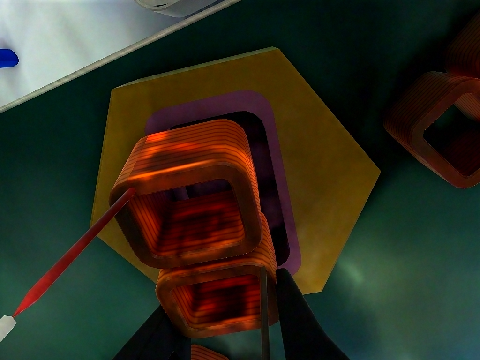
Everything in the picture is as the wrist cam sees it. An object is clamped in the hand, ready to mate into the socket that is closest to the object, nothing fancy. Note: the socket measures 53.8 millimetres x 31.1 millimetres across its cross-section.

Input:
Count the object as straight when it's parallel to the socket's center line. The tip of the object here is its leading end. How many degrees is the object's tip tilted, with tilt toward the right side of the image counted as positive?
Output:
-4°

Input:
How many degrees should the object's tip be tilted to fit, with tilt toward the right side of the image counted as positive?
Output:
4°

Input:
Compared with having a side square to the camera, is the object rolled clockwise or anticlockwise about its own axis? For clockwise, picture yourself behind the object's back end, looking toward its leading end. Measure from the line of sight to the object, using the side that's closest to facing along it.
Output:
anticlockwise

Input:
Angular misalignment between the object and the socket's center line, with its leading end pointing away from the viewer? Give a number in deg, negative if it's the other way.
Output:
-9

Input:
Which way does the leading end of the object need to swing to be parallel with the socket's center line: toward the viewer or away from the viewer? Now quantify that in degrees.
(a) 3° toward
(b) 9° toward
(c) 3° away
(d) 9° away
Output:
d

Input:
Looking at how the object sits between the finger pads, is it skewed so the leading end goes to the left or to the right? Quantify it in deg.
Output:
0°

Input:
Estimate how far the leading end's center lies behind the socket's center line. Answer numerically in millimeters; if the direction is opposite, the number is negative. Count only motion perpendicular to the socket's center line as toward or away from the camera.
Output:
-0.8

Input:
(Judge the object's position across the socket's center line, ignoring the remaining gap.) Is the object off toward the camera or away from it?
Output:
toward
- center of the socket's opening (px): [228, 202]
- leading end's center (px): [211, 209]
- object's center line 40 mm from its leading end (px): [200, 335]
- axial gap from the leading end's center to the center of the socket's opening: 7.4 mm
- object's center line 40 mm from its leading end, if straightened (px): [189, 310]
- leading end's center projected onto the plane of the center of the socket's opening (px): [213, 198]
